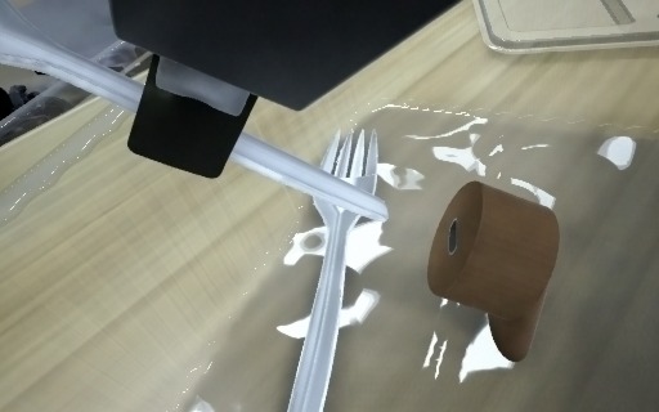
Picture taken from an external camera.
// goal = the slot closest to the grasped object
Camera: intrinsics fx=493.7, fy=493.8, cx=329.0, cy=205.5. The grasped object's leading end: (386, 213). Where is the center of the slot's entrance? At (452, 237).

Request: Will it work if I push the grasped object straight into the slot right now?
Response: No. Swing the grasped object's rear end 3 degrees down in the image and 21 degrees farther from the camera, pivoting on its leading end. Shift the grasped object 3.4 mm closer to the camera. Then slide it straight in.
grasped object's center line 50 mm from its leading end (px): (226, 145)
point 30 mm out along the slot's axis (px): (354, 201)
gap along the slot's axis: 19.6 mm
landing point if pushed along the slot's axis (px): (449, 235)
